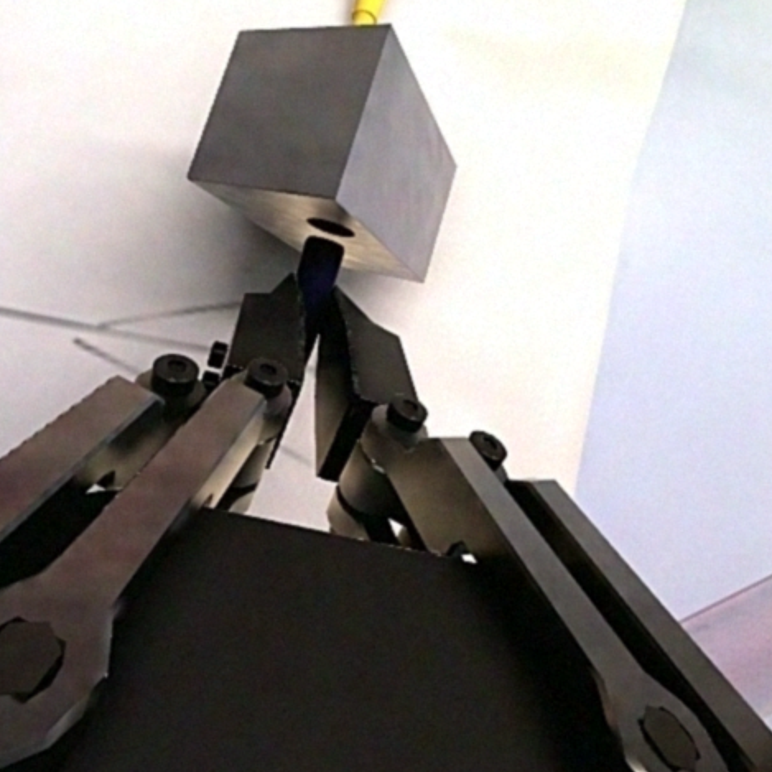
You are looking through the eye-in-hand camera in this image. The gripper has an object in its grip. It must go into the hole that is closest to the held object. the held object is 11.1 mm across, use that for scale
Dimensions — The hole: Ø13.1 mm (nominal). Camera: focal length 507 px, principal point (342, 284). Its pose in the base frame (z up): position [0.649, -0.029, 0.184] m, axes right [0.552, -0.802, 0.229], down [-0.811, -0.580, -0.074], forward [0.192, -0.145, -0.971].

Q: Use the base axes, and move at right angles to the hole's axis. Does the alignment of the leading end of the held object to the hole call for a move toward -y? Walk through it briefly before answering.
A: Move to the right ≈ 0.0 mm, along [0.29, -0.95, 0.14]
Move further from the camera ≈ -7.6 mm, along [0.04, -0.14, -0.99]
y: 0.0 × -0.95 + -7.6 × -0.14 = 1.1 mm
Final answer: no

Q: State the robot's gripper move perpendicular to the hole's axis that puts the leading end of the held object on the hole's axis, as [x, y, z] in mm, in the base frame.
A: [-0.3, 1.0, 7.6]

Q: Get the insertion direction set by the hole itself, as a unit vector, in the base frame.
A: [0.96, 0.30, 0.00]

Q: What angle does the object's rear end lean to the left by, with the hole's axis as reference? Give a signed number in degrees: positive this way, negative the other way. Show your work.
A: Leading end at (326, 242)
10 mm back along its center line: (315, 277)
If it were straight, that would be at (315, 277)
The difference has a component of 0.4 px to the right
At about 3.73 px/mm, that's 0.4 / 3.73 = 0.1 mm
Its rear end leans asin(0.1 / 10) = 1° that way, so its leading end points to the left
Final answer: -1

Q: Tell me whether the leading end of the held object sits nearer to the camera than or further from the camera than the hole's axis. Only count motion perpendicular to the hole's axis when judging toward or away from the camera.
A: further

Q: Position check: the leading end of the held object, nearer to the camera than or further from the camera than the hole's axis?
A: further

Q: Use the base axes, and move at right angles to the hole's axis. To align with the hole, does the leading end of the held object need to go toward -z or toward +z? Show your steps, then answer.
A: Move to the right ≈ 0.0 mm, along [0.29, -0.95, 0.14]
Move further from the camera ≈ -7.6 mm, along [0.04, -0.14, -0.99]
z: 0.0 × 0.14 + -7.6 × -0.99 = 7.5 mm
Final answer: +z

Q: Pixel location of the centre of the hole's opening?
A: (330, 227)

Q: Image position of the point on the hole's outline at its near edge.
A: (332, 221)

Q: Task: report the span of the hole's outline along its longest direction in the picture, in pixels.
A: 51 px

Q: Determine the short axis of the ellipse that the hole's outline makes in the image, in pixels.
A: 12 px

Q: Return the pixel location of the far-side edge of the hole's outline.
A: (328, 233)

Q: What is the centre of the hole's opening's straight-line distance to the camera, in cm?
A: 13.1 cm

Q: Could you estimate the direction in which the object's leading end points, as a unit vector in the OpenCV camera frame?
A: [0.28, -0.95, 0.13]

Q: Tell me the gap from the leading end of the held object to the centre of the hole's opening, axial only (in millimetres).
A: 2.4 mm

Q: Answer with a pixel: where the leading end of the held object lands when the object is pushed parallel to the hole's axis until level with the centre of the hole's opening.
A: (328, 234)
